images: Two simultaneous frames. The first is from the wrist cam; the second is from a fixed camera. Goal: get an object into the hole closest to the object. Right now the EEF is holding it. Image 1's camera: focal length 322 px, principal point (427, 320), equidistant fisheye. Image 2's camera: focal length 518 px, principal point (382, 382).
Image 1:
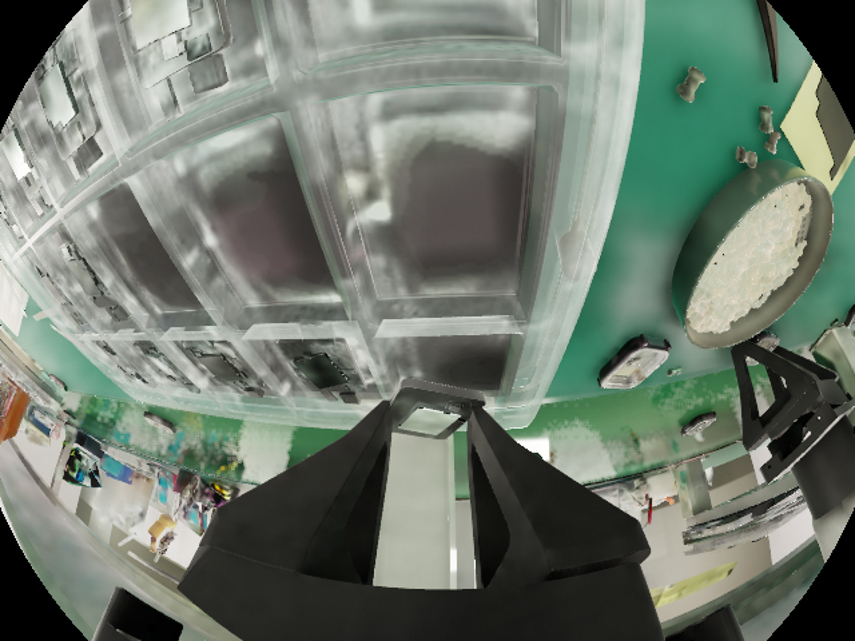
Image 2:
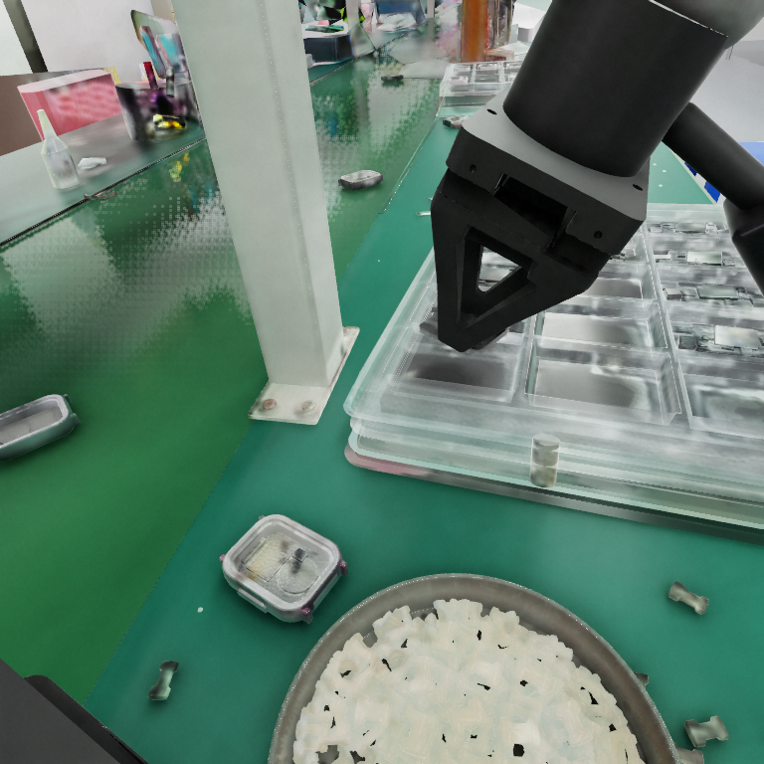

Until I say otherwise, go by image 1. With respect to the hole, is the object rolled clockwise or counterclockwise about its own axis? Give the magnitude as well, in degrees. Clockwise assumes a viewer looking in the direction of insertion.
clockwise, 24 degrees
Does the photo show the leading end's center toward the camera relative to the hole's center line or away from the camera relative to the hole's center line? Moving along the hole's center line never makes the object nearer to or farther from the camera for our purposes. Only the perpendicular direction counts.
toward
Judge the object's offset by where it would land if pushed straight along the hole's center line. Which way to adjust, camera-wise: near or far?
Far.
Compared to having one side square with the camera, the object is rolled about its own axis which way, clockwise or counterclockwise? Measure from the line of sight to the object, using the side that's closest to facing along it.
clockwise
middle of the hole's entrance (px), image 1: (451, 388)
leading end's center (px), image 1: (427, 409)
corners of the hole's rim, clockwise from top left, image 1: (375, 338), (524, 333), (501, 419), (403, 421)
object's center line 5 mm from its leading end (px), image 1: (427, 422)
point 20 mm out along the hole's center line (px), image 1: (452, 438)
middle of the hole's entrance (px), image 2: (456, 355)
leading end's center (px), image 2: (463, 331)
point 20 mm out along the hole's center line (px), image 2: (457, 322)
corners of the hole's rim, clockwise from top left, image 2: (408, 326), (524, 339), (514, 391), (384, 373)
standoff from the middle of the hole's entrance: 9.5 mm
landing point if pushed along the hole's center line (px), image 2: (462, 346)
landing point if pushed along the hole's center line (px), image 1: (428, 387)
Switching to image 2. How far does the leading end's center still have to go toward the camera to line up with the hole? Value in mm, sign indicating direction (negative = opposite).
8.4
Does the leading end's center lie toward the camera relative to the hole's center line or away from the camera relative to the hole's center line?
away
